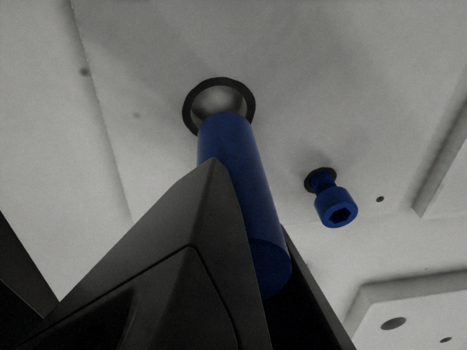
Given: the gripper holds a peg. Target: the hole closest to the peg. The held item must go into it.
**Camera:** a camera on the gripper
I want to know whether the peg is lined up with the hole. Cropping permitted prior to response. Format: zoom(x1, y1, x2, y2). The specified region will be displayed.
zoom(140, 60, 300, 220)
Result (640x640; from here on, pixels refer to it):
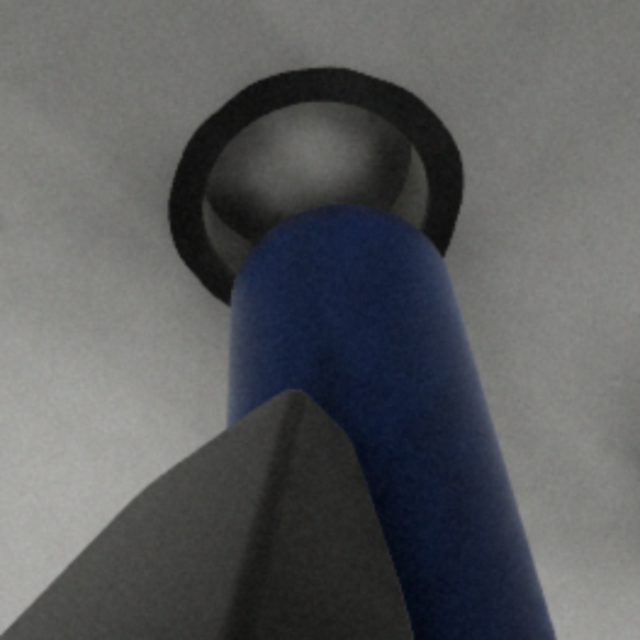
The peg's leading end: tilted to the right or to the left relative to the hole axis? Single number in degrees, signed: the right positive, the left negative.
3
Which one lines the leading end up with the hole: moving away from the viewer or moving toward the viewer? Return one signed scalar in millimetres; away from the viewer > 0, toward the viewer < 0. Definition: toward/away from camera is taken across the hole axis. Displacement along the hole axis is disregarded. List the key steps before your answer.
Leading end at (342, 306), hole at (317, 209)
Gap along the axis ≈ 8.6 mm
Pushed straight in, it lands at (327, 245)
Its miss has a component of 37.3 px away from the viewer
Scale that way ≈ 11.56 px/mm
Offset = 37.3 / 11.56 = 3.2 mm
Answer: -3.2
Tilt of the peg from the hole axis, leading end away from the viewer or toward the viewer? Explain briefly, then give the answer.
If it were straight, the peg would be seen about 34° from end-on
It's seen about 27° from end-on
Its tail end leans 34 - 27 = 7° toward the viewer, so its leading end points away from the viewer
Answer: away
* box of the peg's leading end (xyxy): [230, 201, 452, 402]
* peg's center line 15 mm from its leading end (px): (356, 416)
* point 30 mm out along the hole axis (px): (379, 463)
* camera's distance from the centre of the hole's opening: 9.9 cm
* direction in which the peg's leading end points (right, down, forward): [-0.08, -0.55, 0.83]
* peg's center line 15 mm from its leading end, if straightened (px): (374, 436)
